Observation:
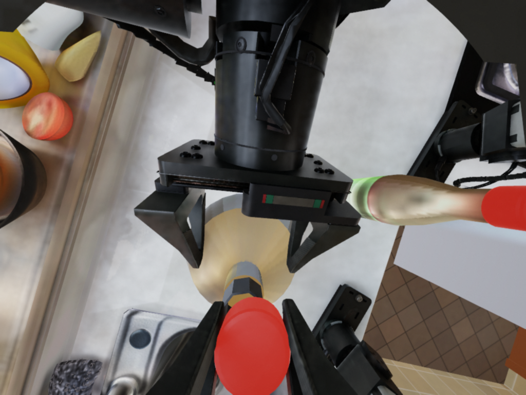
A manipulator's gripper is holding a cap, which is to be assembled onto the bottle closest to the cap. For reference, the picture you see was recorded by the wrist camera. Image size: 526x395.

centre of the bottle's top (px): x=243, y=312
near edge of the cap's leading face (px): x=252, y=296
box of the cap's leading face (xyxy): [222, 296, 283, 366]
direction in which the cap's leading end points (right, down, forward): [-0.04, 0.24, 0.97]
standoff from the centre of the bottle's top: 12.9 mm
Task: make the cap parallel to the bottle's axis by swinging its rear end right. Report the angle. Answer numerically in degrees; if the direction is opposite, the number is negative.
3
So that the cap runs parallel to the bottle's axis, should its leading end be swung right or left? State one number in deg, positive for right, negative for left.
-3
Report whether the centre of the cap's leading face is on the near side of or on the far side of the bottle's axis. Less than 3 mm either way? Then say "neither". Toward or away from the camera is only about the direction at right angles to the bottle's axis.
neither
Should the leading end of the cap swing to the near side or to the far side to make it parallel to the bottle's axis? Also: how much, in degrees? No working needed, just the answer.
near side, 16°
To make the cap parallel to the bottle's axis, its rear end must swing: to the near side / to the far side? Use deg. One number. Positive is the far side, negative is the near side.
16
